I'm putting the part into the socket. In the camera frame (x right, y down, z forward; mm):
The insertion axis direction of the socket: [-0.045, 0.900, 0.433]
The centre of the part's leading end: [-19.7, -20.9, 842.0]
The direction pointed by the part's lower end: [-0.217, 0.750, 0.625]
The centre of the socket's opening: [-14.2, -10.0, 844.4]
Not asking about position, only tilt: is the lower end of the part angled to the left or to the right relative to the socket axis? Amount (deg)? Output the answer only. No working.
left, 10°
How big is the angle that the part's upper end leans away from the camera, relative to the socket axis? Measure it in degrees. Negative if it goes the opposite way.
-14
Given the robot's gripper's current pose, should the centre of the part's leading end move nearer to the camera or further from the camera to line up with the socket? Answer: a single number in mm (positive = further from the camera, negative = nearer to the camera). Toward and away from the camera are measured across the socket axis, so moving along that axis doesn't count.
-2.6
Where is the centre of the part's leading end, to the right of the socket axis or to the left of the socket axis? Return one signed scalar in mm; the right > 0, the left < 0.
-6.0
